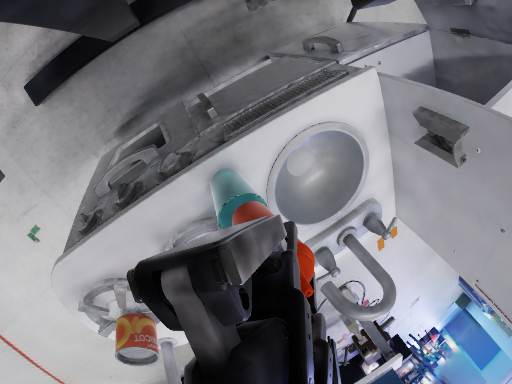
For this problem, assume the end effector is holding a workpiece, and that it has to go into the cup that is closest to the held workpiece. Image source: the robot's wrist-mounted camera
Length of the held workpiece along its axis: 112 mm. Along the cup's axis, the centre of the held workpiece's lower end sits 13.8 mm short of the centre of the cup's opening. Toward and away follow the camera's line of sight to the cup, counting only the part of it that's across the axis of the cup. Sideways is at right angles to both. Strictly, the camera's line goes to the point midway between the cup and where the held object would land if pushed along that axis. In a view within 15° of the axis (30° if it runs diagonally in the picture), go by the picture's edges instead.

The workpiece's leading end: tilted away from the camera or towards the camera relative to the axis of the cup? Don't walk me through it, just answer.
away

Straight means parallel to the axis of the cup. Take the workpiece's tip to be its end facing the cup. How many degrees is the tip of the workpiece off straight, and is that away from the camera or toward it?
15°, away from the camera

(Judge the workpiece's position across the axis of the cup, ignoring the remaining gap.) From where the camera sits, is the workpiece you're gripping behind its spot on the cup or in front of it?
In front

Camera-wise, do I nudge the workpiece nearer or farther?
farther

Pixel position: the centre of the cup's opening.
[243, 215]

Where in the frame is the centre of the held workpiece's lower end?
[251, 219]

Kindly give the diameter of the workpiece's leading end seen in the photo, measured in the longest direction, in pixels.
40 px

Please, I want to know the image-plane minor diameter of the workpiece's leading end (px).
35 px

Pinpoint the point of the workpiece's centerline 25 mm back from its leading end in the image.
[259, 230]

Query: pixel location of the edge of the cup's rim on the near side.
[233, 197]

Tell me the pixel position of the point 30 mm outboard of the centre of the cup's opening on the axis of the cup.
[253, 235]

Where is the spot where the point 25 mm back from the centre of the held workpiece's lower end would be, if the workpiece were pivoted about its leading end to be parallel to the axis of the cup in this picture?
[260, 237]

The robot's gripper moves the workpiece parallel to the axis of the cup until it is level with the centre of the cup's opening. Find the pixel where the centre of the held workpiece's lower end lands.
[246, 210]

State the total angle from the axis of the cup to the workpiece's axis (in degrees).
16 deg
